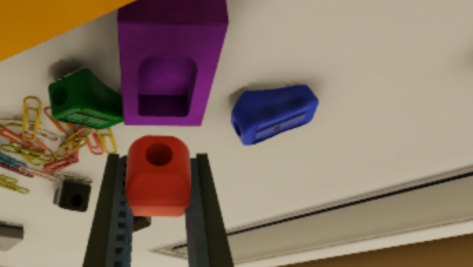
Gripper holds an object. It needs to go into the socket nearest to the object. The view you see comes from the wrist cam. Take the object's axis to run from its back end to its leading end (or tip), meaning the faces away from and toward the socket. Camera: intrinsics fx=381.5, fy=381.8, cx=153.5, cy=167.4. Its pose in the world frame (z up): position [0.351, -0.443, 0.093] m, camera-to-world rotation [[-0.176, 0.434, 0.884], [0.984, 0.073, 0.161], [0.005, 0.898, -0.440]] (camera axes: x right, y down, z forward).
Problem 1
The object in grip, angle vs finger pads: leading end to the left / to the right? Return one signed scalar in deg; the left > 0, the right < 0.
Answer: -1
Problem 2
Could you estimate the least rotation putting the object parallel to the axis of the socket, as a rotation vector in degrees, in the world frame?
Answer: [-3, 6, 0]
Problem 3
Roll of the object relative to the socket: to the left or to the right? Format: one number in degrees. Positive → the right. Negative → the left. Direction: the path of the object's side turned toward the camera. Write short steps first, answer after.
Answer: Across its leading end, its midline runs from [129, 166] to [187, 167]
Matched to the socket, that would run from [129, 166] to [187, 168]
So it's rolled about 2° to the left
Answer: -2
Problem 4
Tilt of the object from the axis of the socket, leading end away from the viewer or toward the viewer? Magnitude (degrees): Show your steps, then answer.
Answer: Leading end at [158, 167]
10 mm back along its center line: [157, 193]
If it were straight, that would be at [158, 195]
The difference has a component of 1.4 px toward the viewer
At about 1.18 px/mm, that's 1.4 / 1.18 = 1.2 mm
Its back end leans asin(1.2 / 10) = 7° that way, so its leading end points away from the viewer
Answer: 7° away
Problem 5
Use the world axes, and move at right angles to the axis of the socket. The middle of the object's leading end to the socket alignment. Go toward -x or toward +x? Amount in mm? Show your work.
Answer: Move to the right ≈ 3.1 mm, along [-0.20, 0.98, 0.00]
Move away from the viewer ≈ 1.9 mm, along [0.98, 0.20, 0.00]
x: 3.1 × -0.2 + 1.9 × 0.98 = 1.2 mm
Answer: 1.2 mm +x
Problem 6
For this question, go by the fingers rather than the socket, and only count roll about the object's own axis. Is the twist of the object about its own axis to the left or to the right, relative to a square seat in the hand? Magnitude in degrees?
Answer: 1° right
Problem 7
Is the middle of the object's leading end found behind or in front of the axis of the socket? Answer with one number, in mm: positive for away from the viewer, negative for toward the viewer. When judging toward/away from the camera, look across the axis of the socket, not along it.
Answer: -1.9
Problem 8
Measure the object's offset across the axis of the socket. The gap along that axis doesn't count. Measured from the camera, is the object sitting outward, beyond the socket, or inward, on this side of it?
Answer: Inward
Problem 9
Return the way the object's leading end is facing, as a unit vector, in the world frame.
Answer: [0.11, 0.04, -0.99]
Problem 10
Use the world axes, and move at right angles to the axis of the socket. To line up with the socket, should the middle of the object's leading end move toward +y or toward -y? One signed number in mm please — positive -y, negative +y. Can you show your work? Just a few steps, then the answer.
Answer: Move to the right ≈ 3.1 mm, along [-0.20, 0.98, 0.00]
Move away from the viewer ≈ 1.9 mm, along [0.98, 0.20, 0.00]
y: 3.1 × 0.98 + 1.9 × 0.2 = 3.4 mm
Answer: -3.4
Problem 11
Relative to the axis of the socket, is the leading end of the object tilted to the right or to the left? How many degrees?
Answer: 1° right
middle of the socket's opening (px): [165, 89]
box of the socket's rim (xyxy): [137, 55, 197, 116]
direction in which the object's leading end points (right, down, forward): [0.02, -0.84, 0.54]
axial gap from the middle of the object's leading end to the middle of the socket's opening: 33.4 mm
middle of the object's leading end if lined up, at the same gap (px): [167, 169]
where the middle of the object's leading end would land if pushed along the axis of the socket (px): [157, 86]
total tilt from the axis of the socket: 7°
